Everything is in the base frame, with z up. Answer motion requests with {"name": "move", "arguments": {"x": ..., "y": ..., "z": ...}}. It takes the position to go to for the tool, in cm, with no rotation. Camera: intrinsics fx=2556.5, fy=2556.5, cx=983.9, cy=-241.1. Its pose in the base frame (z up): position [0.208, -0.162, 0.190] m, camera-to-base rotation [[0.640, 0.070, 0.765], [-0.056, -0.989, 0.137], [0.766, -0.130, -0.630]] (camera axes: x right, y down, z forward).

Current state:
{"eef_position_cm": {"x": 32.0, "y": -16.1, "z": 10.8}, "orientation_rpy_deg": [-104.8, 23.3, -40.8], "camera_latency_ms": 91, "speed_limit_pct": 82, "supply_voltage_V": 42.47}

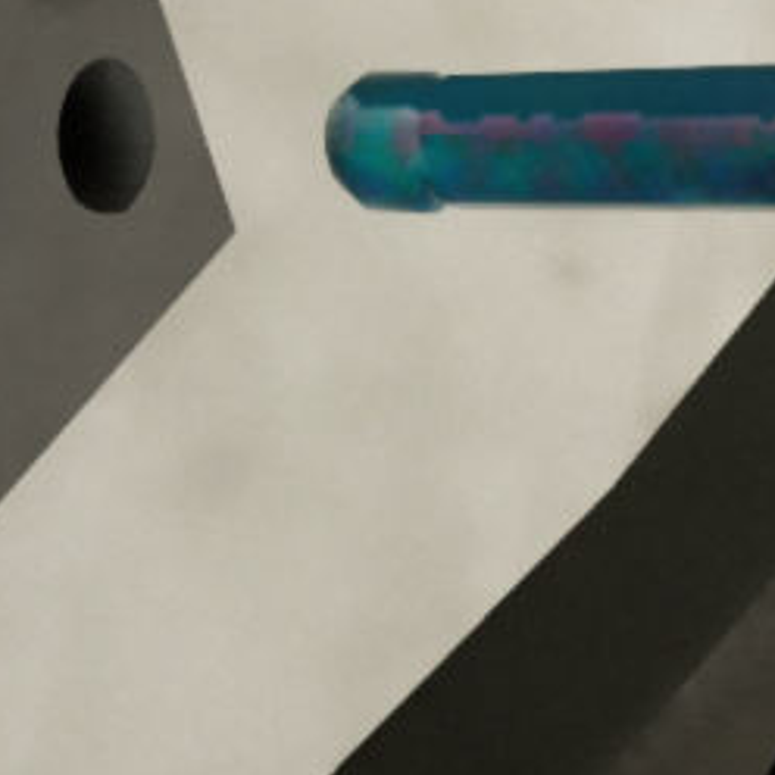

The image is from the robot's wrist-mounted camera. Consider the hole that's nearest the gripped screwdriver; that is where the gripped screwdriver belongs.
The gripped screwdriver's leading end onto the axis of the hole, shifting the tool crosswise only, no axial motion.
{"name": "move", "arguments": {"x": 32.0, "y": -16.1, "z": 10.8}}
